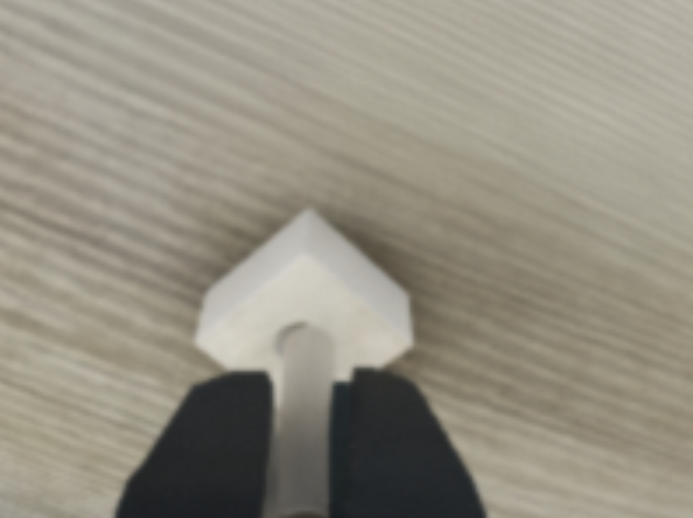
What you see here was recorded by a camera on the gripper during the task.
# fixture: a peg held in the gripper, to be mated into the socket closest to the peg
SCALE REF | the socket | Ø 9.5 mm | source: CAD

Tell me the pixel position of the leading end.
(309, 345)

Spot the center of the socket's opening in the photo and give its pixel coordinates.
(300, 345)

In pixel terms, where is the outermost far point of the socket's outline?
(299, 365)

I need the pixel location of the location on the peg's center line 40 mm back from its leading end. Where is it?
(306, 501)

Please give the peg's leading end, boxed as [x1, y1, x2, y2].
[284, 323, 335, 365]

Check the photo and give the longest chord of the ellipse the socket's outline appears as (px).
52 px

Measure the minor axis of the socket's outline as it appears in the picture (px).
41 px

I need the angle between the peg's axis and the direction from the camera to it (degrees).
34°

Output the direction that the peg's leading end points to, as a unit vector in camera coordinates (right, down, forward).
[-0.02, -0.36, 0.93]

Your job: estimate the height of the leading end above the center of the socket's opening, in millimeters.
9.1 mm

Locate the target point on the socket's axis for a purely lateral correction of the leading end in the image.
(298, 375)

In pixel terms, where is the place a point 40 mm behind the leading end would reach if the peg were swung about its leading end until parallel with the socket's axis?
(300, 511)

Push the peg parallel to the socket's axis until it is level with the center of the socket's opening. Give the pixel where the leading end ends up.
(311, 315)

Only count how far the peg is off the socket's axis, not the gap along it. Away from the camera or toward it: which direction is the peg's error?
Toward the camera.

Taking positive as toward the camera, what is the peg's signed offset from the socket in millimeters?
+7.0 mm

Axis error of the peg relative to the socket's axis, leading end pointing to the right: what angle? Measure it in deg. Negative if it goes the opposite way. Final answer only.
-1

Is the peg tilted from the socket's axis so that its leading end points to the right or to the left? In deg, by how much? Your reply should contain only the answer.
Left, 1°

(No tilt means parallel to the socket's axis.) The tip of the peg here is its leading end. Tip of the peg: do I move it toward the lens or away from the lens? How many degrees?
Toward the lens, 3°

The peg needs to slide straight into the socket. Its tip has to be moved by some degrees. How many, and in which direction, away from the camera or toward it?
3 degrees, toward the camera.
